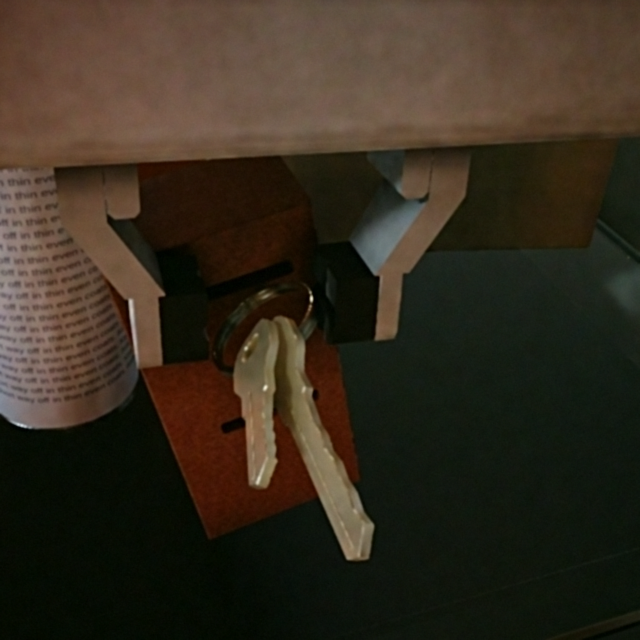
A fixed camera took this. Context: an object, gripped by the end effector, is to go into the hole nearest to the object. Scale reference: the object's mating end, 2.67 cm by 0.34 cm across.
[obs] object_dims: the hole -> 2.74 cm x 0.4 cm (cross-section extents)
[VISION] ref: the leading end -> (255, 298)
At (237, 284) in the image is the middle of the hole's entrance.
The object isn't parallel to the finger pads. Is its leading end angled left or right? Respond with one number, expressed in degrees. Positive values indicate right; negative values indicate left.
+3
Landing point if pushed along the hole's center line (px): (252, 292)
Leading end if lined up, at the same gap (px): (239, 290)
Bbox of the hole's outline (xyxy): [177, 258, 294, 311]
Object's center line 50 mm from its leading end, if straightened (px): (333, 450)
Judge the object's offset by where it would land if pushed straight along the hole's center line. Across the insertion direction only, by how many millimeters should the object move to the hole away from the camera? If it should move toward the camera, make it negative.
-4.1 mm
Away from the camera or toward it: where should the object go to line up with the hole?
Toward it
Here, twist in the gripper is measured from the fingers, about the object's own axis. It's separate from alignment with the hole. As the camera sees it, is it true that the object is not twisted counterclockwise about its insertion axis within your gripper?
No
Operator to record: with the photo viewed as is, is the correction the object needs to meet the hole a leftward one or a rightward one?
Leftward
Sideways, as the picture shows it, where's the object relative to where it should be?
Too far right
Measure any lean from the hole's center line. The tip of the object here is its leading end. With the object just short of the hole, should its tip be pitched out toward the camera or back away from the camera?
Out toward the camera
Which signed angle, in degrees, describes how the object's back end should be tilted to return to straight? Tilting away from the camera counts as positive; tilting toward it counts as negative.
+8°
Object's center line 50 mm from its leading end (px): (300, 434)
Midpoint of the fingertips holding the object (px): (263, 344)
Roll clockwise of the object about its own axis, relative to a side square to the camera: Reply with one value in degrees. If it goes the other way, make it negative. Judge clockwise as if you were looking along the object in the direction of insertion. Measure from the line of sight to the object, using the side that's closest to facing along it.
-18
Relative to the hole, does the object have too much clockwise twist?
No.
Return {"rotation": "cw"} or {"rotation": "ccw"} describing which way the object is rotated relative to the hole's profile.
{"rotation": "ccw"}
